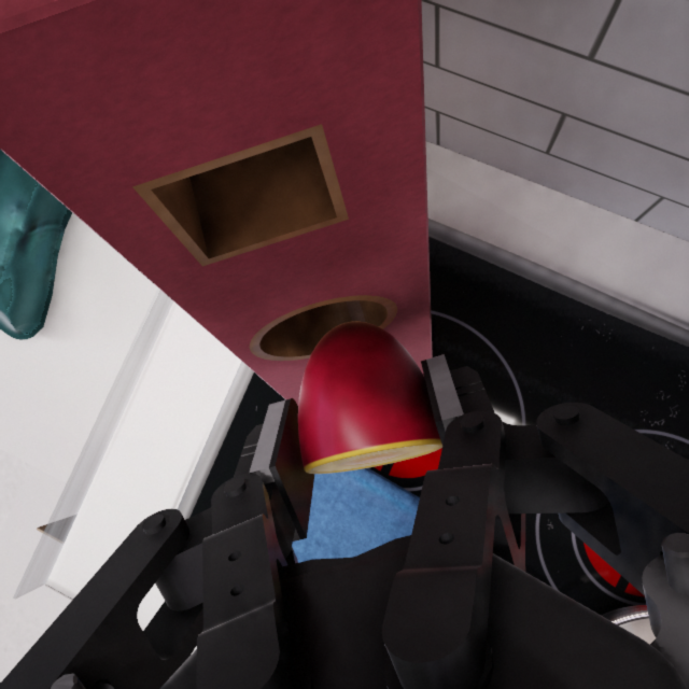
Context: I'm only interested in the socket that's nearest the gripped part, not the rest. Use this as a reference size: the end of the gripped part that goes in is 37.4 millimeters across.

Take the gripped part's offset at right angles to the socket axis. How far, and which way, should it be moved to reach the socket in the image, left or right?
7 mm left

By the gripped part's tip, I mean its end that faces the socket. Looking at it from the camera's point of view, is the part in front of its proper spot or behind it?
front

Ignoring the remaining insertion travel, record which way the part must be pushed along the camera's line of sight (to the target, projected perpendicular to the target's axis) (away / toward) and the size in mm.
Away, 2 mm

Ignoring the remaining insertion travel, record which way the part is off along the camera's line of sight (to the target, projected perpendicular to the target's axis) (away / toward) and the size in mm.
Toward, 2 mm

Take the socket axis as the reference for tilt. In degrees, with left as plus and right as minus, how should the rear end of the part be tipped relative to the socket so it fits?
-5°

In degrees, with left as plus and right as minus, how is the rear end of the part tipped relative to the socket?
+5°
